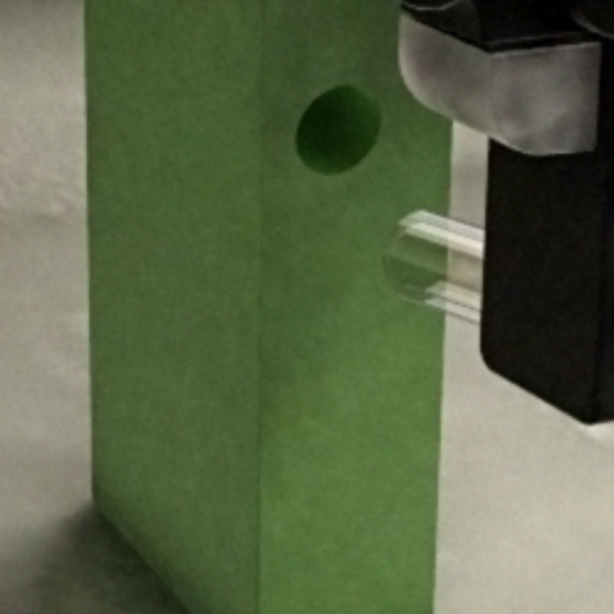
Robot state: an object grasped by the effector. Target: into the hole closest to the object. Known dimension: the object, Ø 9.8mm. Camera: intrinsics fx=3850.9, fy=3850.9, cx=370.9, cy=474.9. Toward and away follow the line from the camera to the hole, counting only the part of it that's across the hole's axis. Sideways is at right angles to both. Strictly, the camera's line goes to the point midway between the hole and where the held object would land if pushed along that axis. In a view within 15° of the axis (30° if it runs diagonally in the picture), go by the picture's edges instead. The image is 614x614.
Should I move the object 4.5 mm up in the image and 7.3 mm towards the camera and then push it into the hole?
No. Tilt the object's back end 11° down in the image and 11° away from the camera, pivoting on its leading end. Then make that move, and slide it straight in.
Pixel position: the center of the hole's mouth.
(338, 130)
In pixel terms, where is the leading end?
(421, 255)
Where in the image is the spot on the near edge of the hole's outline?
(309, 105)
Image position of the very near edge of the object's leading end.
(389, 231)
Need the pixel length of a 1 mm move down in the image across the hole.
9.3
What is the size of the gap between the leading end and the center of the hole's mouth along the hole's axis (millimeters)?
15.2
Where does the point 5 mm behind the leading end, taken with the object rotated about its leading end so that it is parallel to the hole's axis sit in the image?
(445, 276)
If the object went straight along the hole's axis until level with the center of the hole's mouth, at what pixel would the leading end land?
(351, 196)
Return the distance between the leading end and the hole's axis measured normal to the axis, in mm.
8.6
